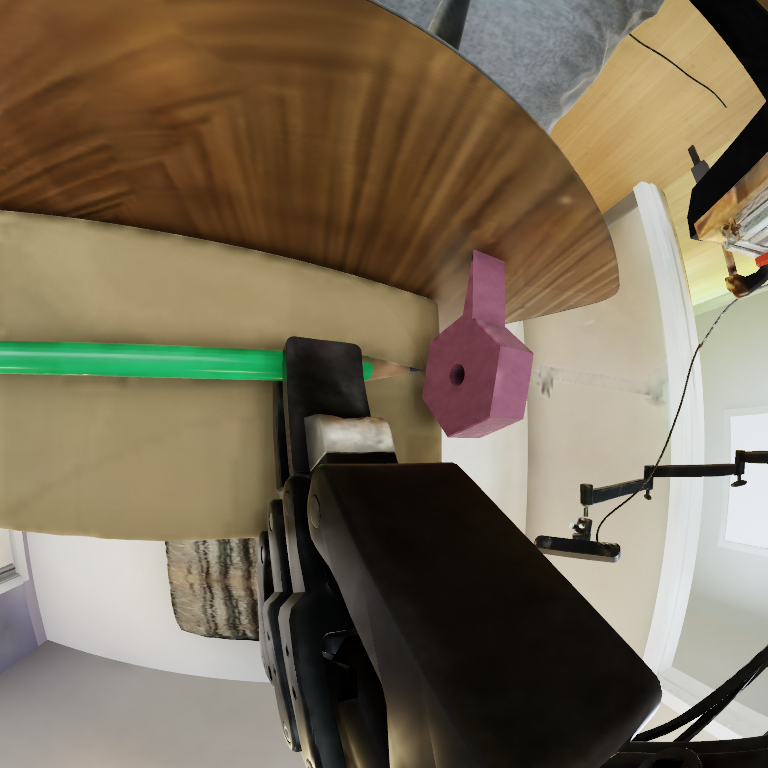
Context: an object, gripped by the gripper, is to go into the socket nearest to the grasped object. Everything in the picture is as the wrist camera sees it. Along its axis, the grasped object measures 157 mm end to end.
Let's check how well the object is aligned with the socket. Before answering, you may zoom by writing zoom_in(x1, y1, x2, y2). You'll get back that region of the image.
zoom_in(330, 300, 500, 470)
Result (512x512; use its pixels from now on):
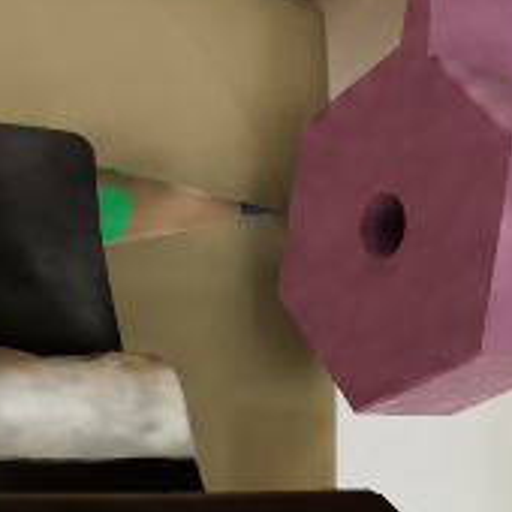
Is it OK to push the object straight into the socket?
No. Swing the object's tail end 4 degrees toward the top of the picture and 2 degrees to the far side, pivoting on its leading end. Then slide it straight in.
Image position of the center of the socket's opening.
(382, 225)
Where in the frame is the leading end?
(278, 213)
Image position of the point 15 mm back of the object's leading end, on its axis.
(164, 208)
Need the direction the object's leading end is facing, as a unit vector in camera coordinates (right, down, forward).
[0.86, 0.02, 0.51]
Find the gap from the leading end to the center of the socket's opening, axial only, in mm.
15.6 mm
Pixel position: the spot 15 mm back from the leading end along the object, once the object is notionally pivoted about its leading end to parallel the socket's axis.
(162, 198)
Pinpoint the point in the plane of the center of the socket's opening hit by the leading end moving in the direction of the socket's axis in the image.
(384, 228)
